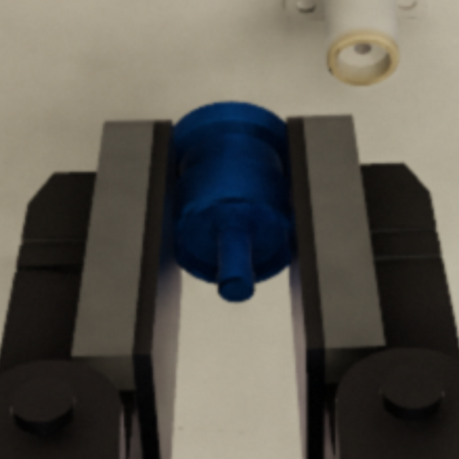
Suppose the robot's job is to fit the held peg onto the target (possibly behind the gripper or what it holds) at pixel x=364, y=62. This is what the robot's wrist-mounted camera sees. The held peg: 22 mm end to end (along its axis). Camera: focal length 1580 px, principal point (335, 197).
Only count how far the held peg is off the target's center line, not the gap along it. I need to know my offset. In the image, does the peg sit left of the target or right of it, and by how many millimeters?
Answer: Left of it, 15.1 mm
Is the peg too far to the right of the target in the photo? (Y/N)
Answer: N
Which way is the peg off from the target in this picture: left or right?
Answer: left
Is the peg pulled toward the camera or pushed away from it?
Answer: pushed
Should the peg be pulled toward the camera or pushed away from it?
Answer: pulled
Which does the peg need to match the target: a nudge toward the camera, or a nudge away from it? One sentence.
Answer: It needs a nudge toward the camera.
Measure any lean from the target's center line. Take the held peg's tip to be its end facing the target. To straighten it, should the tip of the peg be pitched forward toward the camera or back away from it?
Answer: The tip should be pitched forward toward the camera.
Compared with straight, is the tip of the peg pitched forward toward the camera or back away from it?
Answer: The tip is pitched back away from the camera.
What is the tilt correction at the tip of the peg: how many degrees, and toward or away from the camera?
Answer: 9° toward the camera
